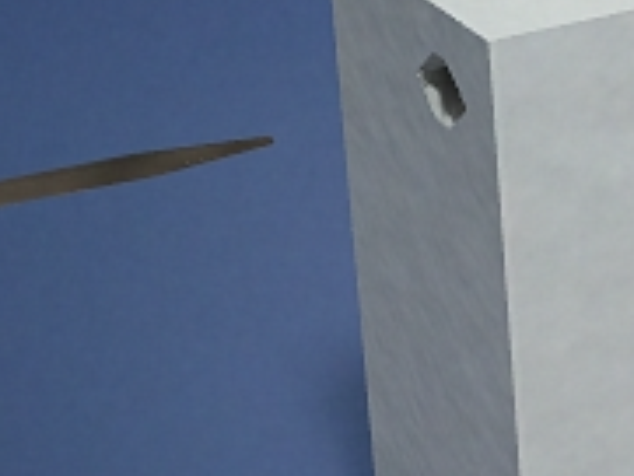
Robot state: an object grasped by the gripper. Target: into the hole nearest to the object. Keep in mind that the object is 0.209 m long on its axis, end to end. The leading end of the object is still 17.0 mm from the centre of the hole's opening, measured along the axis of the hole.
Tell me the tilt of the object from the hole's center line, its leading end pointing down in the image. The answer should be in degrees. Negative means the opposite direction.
+1
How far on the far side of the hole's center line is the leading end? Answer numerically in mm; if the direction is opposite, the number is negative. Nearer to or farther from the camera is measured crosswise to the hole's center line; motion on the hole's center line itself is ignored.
-7.2
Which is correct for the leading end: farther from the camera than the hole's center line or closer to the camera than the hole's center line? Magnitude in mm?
closer, 7.2 mm
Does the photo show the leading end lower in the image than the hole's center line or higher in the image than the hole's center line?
lower
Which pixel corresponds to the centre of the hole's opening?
(441, 90)
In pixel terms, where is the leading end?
(271, 140)
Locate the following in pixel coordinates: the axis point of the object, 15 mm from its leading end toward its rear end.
(81, 177)
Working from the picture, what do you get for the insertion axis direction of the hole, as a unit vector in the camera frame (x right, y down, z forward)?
[0.86, -0.23, 0.45]
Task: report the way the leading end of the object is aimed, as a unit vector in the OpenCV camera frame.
[0.84, -0.20, 0.50]
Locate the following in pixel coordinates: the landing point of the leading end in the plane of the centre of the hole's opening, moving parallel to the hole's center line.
(477, 94)
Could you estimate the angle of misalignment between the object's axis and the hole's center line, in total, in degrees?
3°
